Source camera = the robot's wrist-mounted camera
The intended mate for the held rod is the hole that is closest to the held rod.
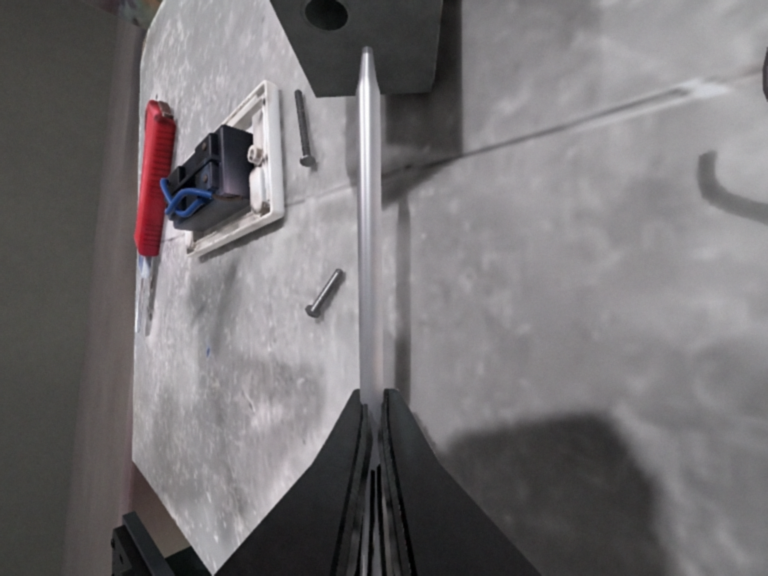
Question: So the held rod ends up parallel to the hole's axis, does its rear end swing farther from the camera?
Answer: no
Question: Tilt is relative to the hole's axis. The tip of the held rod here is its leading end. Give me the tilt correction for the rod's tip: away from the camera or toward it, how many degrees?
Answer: Away from the camera, 4.3°
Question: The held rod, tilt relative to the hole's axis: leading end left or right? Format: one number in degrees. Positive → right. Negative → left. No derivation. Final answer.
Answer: -0.6
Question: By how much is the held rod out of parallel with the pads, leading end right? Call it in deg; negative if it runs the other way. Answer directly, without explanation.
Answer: 0.5
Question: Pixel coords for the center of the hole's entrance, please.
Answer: [326, 14]
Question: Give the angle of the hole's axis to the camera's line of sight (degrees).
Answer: 51.8°
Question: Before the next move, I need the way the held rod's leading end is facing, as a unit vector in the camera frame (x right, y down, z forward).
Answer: [-0.01, -1.00, -0.05]
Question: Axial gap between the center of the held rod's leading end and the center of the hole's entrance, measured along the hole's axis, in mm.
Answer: 7.5 mm
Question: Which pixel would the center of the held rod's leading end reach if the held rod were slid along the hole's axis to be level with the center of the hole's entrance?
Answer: [367, 18]
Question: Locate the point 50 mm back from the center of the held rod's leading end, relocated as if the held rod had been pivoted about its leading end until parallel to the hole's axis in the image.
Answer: [368, 262]
